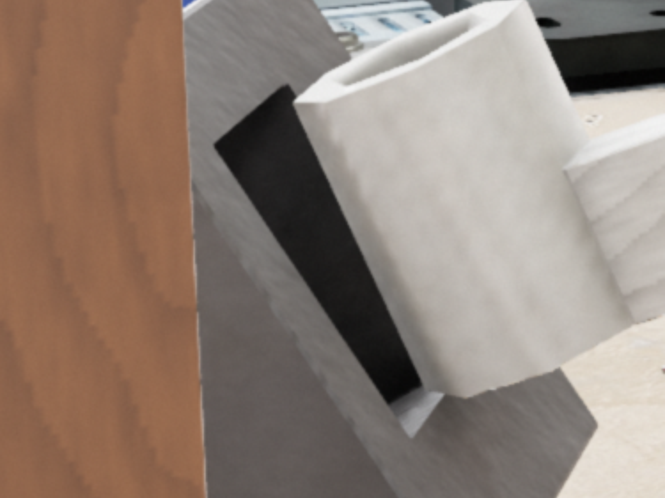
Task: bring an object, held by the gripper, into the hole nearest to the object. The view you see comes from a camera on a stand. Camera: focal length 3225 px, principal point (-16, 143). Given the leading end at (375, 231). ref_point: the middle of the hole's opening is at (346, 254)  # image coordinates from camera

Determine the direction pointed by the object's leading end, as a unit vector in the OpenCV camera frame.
[-0.79, 0.31, 0.53]
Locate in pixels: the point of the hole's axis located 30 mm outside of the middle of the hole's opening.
(533, 141)
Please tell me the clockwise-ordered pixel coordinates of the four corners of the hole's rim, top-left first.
(212, 144), (286, 81), (471, 356), (411, 439)
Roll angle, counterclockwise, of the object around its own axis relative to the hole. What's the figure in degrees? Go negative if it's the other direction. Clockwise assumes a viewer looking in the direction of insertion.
+1
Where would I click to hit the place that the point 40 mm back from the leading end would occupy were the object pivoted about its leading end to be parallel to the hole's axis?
(629, 77)
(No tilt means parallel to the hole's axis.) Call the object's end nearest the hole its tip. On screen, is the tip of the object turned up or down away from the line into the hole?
up
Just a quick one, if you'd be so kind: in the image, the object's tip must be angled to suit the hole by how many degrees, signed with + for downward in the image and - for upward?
+11°
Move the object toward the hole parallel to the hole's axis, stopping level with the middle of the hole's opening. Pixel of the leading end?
(343, 250)
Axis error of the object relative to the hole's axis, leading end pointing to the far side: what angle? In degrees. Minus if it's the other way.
+5
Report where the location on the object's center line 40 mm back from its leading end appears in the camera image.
(650, 136)
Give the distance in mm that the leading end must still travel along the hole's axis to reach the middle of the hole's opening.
5.2 mm
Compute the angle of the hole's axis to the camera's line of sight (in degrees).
68 degrees
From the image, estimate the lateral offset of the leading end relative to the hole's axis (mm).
0.7 mm
